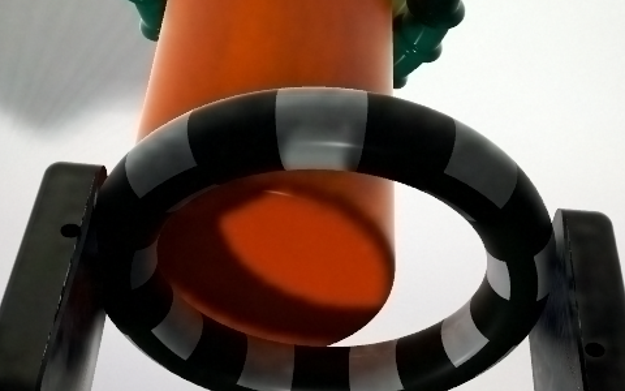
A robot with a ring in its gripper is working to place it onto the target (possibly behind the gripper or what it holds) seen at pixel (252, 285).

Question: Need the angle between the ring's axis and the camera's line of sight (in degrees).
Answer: 50.3°
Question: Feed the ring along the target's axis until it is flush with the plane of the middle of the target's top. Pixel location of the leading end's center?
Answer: (323, 227)
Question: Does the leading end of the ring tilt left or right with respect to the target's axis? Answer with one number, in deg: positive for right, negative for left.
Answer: -0.5
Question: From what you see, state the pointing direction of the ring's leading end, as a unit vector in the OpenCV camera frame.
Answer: [0.01, -0.77, 0.64]
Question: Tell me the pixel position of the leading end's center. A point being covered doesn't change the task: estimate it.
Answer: (323, 240)
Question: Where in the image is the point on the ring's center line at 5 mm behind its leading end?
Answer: (321, 270)
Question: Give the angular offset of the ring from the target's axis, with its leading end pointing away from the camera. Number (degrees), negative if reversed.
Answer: -0.6
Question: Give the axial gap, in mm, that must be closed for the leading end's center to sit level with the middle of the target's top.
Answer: 2.4 mm
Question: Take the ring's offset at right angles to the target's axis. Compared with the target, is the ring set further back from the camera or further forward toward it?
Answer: Further forward
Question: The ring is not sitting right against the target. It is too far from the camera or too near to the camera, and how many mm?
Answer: Too near to the camera, by 13.7 mm.
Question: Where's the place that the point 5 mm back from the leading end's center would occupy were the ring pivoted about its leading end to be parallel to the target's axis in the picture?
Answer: (321, 270)
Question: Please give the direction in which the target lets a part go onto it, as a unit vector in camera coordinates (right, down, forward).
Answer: [0.02, -0.76, 0.65]
